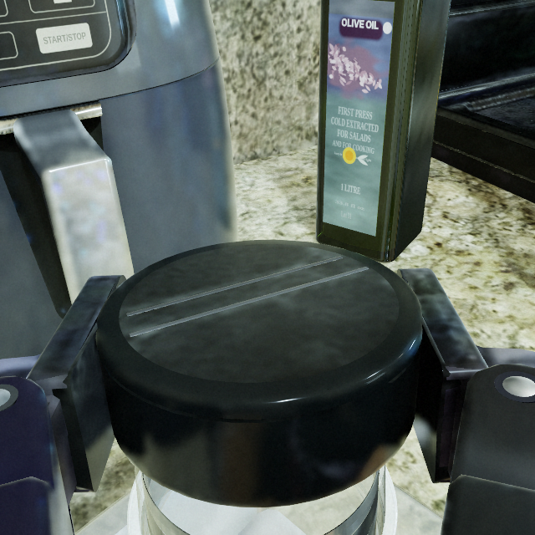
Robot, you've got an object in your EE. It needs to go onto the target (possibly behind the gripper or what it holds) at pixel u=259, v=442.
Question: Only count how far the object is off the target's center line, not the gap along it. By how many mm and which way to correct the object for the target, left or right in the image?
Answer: 1.0 mm left
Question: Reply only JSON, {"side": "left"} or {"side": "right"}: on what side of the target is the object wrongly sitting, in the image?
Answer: {"side": "right"}
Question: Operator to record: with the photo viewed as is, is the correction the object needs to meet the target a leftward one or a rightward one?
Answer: Leftward
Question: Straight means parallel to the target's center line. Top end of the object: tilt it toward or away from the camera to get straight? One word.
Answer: toward
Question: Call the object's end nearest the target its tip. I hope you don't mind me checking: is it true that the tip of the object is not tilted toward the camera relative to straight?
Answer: No
